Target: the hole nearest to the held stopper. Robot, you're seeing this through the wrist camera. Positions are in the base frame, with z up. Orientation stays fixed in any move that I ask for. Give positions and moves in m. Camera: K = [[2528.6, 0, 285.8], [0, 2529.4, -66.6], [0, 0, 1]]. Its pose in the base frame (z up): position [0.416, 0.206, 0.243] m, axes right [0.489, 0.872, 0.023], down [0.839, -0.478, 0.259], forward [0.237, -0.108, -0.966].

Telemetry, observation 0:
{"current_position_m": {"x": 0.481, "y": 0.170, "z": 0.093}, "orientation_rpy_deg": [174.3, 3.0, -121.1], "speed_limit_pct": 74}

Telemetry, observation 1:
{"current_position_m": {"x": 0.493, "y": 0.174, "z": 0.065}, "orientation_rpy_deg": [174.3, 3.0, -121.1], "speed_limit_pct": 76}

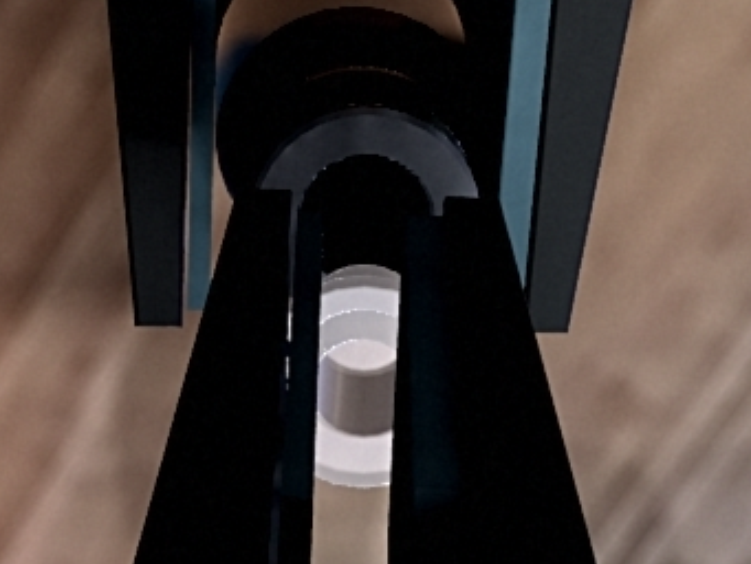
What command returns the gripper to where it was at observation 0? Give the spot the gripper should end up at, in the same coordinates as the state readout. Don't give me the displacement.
{"x": 0.481, "y": 0.170, "z": 0.093}

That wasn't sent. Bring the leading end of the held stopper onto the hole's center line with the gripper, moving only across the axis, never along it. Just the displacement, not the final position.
{"x": -0.005, "y": 0.003, "z": 0.000}
